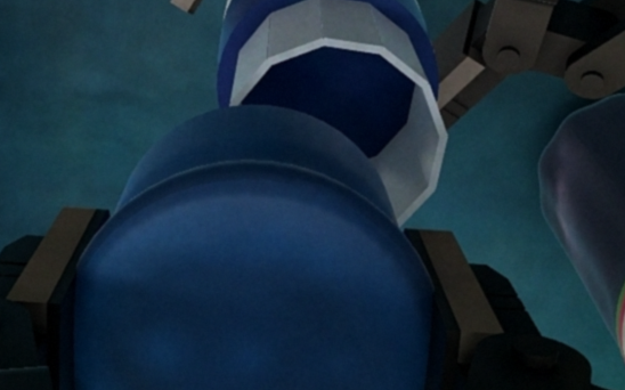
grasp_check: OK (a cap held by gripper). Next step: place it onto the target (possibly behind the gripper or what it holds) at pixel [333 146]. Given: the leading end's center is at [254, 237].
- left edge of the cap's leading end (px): [116, 239]
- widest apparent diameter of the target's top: 226 px
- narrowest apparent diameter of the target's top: 207 px
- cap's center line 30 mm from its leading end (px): [250, 327]
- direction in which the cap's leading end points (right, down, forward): [0.06, -0.30, 0.95]
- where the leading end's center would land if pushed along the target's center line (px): [258, 192]
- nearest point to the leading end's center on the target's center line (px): [338, 187]
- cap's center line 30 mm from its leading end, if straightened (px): [247, 334]

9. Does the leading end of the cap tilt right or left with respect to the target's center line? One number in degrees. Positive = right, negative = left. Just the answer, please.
-1

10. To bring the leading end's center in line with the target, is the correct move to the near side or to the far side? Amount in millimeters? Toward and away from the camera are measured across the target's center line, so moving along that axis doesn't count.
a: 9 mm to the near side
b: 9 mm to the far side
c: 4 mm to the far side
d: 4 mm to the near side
a

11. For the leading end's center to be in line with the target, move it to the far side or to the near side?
near side

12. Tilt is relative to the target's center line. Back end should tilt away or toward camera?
away

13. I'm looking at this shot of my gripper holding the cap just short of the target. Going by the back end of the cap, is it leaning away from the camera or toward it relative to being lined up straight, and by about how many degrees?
Toward the camera, 2°
